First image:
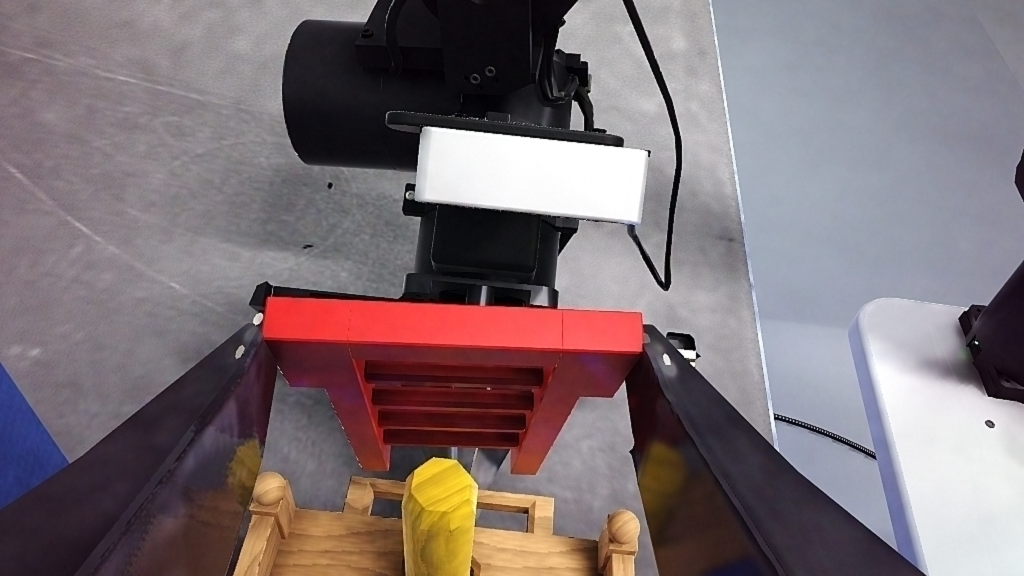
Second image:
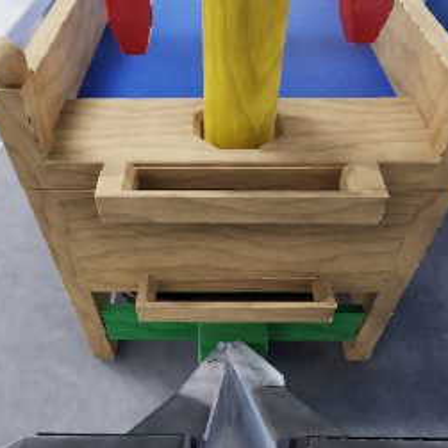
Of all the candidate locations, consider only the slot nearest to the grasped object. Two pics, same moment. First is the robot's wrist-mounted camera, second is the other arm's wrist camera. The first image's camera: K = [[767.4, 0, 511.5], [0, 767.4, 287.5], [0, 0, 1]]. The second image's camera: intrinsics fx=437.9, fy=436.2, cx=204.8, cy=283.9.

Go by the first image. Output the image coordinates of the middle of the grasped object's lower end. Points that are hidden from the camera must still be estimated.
(450, 463)
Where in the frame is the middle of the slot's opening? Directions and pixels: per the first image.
(449, 507)
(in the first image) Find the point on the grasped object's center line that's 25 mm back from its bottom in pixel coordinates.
(451, 441)
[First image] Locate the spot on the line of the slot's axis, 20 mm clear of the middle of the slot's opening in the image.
(450, 474)
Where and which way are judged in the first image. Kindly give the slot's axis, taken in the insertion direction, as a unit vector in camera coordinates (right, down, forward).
[-0.08, 0.67, 0.74]
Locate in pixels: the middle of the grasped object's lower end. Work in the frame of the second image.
(248, 48)
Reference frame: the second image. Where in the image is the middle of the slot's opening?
(239, 175)
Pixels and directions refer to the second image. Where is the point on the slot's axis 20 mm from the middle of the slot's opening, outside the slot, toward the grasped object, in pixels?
(244, 85)
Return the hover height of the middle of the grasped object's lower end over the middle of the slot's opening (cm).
2.64
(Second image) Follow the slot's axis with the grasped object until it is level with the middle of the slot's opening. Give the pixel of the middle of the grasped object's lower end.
(241, 174)
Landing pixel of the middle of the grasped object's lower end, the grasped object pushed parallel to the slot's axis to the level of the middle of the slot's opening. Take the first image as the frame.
(448, 508)
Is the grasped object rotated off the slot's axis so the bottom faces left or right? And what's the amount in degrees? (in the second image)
2.9° right
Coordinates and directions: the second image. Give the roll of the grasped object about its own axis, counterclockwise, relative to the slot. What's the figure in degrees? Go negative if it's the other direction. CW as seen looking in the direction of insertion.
5.0
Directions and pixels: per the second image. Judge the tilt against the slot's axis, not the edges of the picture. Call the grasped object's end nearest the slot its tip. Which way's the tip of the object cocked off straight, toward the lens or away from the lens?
Toward
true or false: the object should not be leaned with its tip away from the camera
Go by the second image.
false
